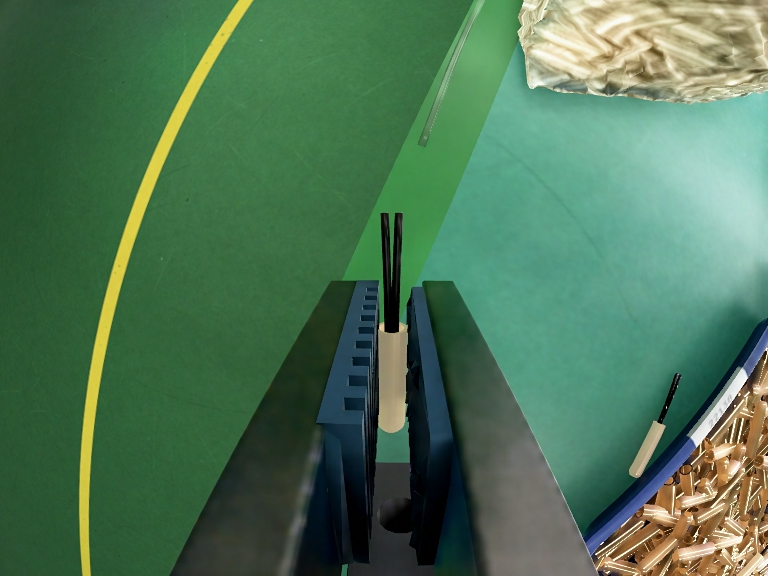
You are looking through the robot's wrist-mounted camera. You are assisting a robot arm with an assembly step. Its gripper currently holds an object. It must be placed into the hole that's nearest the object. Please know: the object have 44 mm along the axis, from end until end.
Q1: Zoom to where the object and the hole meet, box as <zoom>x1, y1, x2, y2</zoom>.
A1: <zoom>250, 220, 570, 540</zoom>
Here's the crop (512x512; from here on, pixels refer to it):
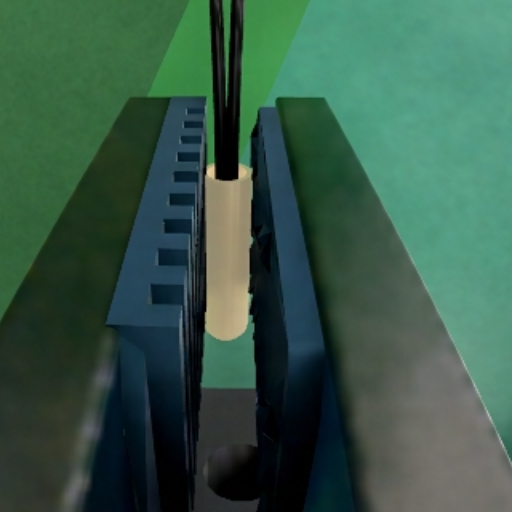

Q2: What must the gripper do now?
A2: Shift the object 3 mm to the right and 3 mm nearer to the camera. Then guide it straight in.

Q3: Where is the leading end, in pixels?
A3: x=225, y=331

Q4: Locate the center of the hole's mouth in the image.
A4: x=241, y=471

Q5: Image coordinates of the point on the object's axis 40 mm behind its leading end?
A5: x=226, y=23

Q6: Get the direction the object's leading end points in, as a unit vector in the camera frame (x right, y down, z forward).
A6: [0.00, 0.95, 0.31]

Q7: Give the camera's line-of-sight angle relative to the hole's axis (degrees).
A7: 38°

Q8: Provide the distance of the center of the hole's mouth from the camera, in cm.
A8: 9.8 cm

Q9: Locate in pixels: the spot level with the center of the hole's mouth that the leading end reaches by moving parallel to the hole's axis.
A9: x=223, y=456

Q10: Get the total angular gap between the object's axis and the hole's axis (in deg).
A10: 1°
